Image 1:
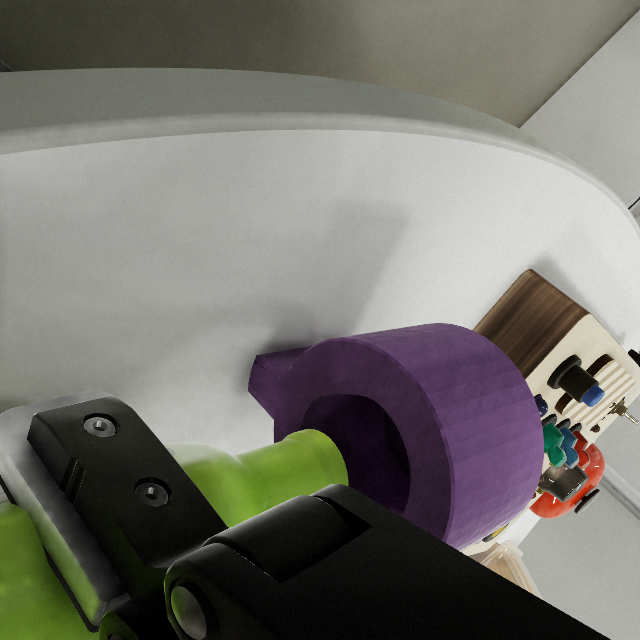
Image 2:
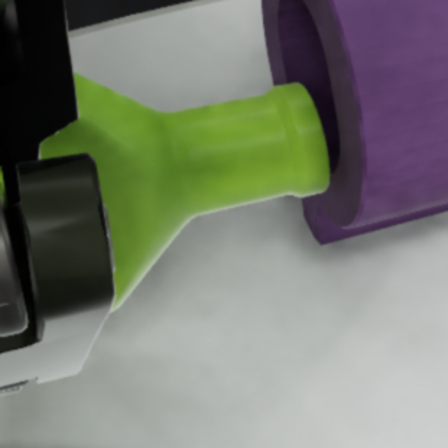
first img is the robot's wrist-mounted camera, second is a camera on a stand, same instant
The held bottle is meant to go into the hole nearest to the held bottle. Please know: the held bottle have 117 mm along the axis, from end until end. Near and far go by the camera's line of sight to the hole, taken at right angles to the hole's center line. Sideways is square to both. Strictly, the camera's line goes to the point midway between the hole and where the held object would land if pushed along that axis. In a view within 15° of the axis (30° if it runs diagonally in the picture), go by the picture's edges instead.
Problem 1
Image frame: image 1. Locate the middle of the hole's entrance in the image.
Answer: (350, 460)

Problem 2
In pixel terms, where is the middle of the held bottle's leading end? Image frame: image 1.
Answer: (318, 472)

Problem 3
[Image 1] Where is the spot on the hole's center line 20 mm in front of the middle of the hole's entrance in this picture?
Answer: (283, 483)

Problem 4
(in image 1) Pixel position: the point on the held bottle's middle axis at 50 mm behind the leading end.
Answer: (121, 536)

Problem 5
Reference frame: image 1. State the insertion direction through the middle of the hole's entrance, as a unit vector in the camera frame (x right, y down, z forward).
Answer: [0.73, -0.09, 0.68]

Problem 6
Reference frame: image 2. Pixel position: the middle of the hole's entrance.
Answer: (307, 83)

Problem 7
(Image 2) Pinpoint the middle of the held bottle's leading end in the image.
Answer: (311, 137)

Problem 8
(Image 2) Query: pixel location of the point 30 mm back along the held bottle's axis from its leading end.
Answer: (142, 174)

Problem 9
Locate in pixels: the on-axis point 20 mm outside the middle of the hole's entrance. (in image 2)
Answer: (198, 104)

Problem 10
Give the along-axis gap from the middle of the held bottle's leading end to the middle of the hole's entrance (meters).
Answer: 0.0019 m

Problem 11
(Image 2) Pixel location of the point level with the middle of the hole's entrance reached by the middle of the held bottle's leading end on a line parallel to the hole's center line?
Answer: (321, 135)

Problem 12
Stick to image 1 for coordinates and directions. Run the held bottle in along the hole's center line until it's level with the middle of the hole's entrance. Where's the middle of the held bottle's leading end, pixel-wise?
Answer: (323, 470)

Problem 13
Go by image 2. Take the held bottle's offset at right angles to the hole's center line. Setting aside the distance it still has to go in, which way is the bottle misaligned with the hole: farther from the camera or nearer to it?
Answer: Nearer

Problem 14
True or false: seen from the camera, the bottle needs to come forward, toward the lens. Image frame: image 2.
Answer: False

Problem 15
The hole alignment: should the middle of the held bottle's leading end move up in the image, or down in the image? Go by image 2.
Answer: Up

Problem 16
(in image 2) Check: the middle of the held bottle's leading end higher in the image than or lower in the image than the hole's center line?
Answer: Lower

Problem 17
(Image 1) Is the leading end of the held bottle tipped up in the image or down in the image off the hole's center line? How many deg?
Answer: Down, 1°
